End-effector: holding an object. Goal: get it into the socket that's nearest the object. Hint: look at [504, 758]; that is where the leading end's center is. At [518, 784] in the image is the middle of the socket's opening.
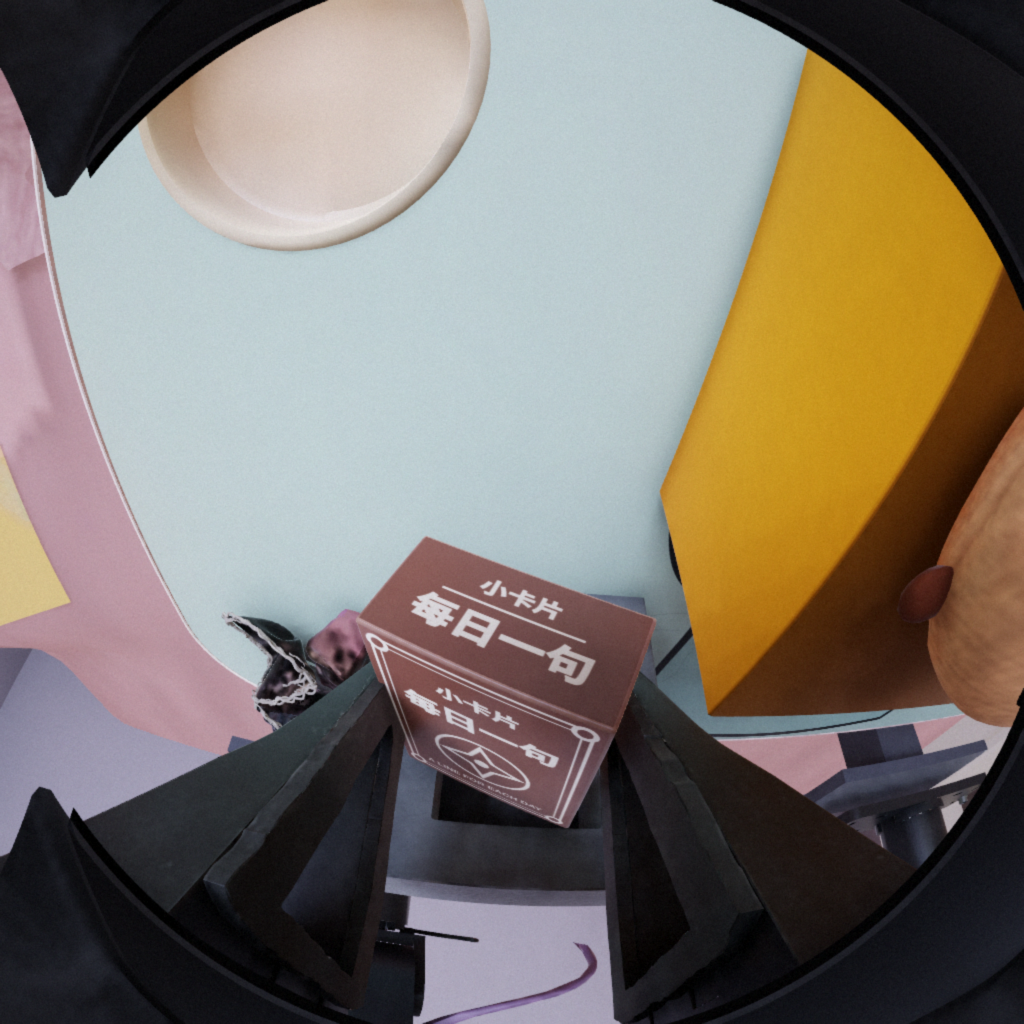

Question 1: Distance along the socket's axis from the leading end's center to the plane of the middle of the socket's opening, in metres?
0.0193 m
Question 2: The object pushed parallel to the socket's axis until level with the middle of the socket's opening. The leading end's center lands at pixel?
[498, 783]
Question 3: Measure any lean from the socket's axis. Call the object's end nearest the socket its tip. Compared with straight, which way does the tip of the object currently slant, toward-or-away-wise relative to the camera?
Away from the camera
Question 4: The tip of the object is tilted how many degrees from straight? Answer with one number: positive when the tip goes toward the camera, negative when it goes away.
-2°
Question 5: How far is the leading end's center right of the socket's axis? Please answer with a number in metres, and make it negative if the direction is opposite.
-0.0051
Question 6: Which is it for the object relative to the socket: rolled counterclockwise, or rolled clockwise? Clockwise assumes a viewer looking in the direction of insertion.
clockwise
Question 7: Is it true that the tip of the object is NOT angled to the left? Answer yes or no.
yes
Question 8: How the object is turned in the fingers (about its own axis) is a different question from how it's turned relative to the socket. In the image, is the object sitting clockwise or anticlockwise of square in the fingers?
clockwise
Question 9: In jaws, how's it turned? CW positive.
+24°
